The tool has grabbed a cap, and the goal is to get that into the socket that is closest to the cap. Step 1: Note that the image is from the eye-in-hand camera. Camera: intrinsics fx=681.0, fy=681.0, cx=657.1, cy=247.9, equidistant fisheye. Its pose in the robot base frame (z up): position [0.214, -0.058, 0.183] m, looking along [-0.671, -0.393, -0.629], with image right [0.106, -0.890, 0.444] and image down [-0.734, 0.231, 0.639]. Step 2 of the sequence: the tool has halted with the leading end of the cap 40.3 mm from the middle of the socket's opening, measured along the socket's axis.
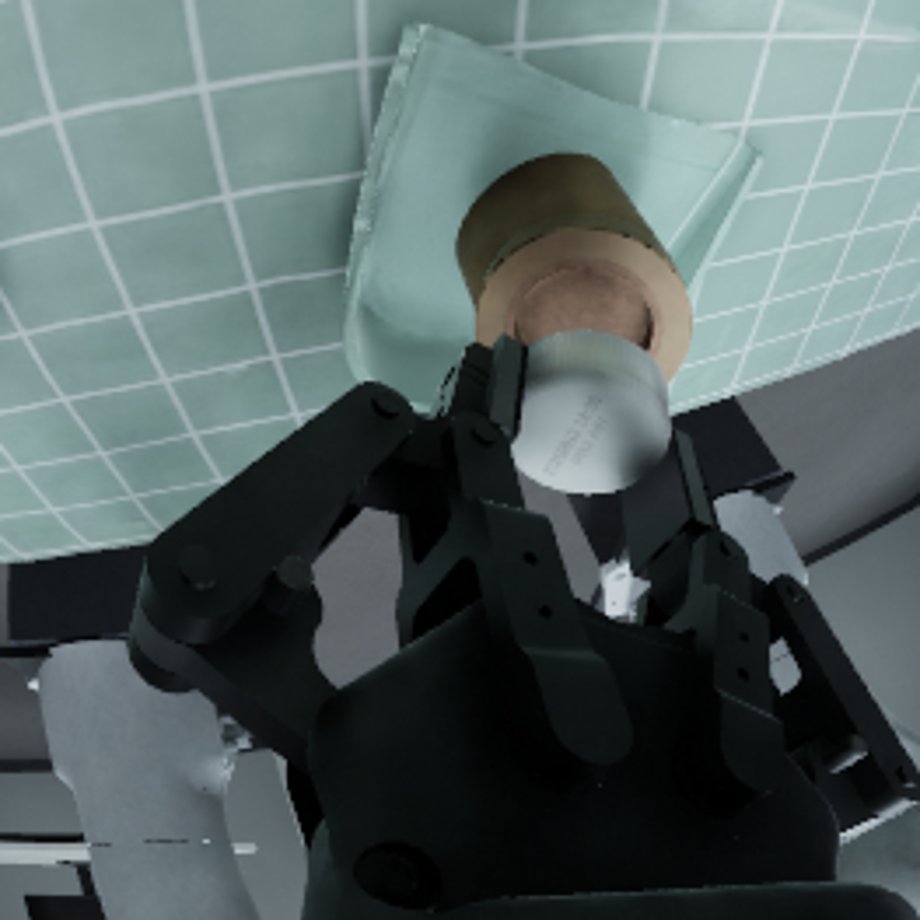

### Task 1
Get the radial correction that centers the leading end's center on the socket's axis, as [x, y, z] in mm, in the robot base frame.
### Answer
[-2.8, 0.1, 1.1]
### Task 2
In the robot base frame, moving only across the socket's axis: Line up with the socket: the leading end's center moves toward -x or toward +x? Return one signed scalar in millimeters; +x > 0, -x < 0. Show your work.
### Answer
Move to the right ≈ 0.1 mm, along [0.05, -0.94, 0.35]
Move further from the camera ≈ 3.0 mm, along [-0.93, 0.08, 0.36]
x: 0.1 × 0.05 + 3.0 × -0.93 = -2.8 mm
So: -2.8
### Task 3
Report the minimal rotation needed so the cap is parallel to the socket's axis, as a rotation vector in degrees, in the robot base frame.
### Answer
[4, 6, -4]
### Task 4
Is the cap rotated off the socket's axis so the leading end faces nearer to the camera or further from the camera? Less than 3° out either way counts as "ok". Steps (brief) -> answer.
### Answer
Leading end at [586, 396]
10 mm back along its center line: [584, 422]
If it were straight, that would be at [587, 419]
The difference has a component of 3.7 px further from the camera
At about 3.35 px/mm, that's 3.7 / 3.35 = 1.1 mm
Its tail end leans asin(1.1 / 10) = 6° that way, so its leading end points nearer to the camera
So: nearer
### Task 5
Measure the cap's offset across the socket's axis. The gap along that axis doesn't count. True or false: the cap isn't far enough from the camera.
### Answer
True
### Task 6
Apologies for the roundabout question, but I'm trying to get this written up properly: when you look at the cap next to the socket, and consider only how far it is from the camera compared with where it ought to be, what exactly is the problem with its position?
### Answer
It's too close to the camera
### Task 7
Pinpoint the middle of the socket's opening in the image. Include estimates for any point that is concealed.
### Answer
[583, 331]
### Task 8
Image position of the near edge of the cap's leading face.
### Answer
[582, 328]
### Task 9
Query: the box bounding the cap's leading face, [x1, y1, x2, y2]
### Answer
[504, 328, 669, 454]
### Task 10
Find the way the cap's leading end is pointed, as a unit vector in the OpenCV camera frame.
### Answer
[-0.03, -0.46, 0.89]
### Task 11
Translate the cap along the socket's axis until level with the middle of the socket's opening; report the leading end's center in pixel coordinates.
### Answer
[583, 322]
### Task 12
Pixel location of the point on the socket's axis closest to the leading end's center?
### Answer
[587, 406]
